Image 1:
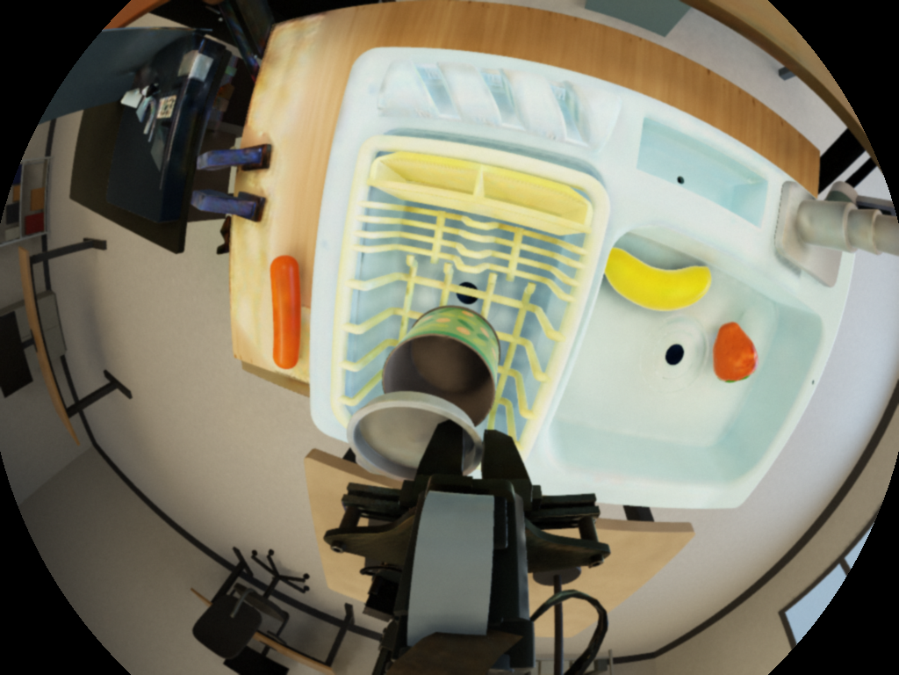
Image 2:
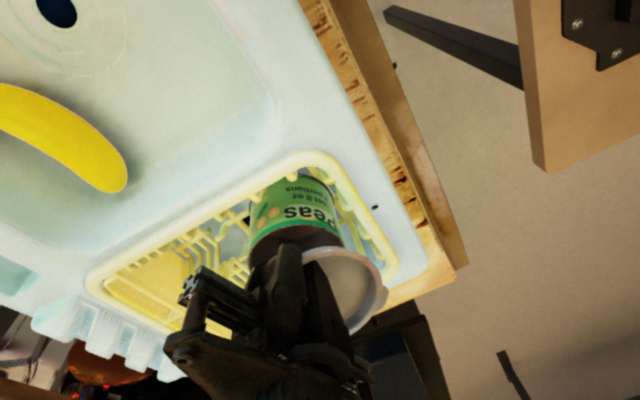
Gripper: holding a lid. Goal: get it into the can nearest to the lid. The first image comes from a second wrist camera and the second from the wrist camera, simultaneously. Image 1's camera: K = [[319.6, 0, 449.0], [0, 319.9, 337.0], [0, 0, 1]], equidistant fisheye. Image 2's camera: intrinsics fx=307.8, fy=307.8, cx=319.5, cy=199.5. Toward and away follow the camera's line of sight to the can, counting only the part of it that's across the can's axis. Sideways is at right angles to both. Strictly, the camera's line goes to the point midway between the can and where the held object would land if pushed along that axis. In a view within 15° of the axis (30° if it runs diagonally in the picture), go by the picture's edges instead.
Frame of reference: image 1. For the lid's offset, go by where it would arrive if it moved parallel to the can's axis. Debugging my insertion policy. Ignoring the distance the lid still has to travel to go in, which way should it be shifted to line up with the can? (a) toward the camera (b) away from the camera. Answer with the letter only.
a

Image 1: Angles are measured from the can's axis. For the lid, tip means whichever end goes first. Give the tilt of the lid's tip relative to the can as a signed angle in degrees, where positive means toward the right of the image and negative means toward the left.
-10°

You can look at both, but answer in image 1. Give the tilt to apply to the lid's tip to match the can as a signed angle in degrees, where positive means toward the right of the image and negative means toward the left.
+10°

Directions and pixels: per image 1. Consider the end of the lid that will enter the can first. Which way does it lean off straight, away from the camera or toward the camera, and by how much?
Toward the camera, 11°

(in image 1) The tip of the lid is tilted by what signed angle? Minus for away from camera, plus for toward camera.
+11°

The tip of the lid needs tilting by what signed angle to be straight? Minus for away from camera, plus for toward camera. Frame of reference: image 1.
-11°
